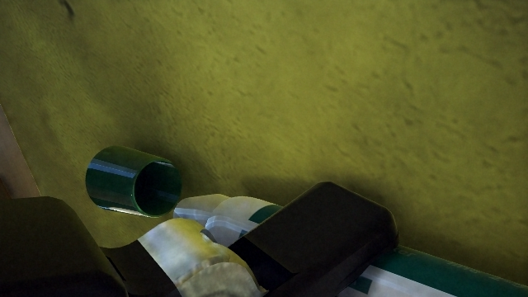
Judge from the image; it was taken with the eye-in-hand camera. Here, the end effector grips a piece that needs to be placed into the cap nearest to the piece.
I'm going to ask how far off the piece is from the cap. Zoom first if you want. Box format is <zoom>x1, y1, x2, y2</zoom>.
<zoom>90, 87, 300, 297</zoom>
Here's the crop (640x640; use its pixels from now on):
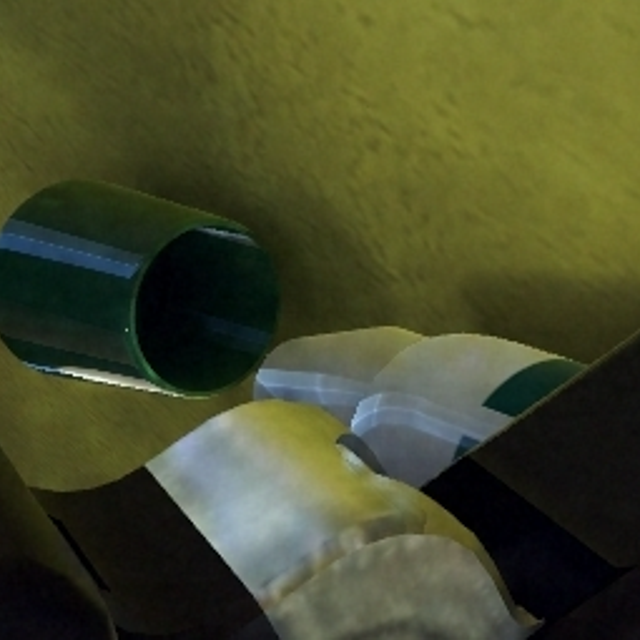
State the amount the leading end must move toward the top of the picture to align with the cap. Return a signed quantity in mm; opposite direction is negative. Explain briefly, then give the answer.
Leading end at (293, 386), cap at (208, 308)
Gap along the axis ≈ 15.1 mm
Pushed straight in, it lands at (190, 358)
Its miss has a component of 52.0 px toward the bottom of the picture
Scale that way ≈ 11.62 px/mm
Offset = 52.0 / 11.62 = 4.5 mm
Answer: 4.5
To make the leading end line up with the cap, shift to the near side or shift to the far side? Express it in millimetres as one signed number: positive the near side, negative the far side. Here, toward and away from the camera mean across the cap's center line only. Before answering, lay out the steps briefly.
Leading end at (293, 386), cap at (208, 308)
Gap along the axis ≈ 15.1 mm
Pushed straight in, it lands at (190, 358)
Its miss has a component of 4.1 px to the near side
Scale that way ≈ 9.66 px/mm
Offset = 4.1 / 9.66 = 0.4 mm
Answer: -0.4
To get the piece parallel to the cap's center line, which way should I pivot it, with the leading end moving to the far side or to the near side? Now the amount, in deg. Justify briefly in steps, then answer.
Leading end at (293, 386)
10 mm back along its center line: (373, 418)
If it were straight, that would be at (370, 407)
The difference has a component of 5.7 px to the far side
At about 10.04 px/mm, that's 5.7 / 10.04 = 0.6 mm
Its back end leans asin(0.6 / 10) = 3° that way, so its leading end points to the near side
Answer: 3° to the far side
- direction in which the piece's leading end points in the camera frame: [-0.70, -0.17, 0.69]
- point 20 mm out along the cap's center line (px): (348, 342)
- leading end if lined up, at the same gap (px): (311, 333)
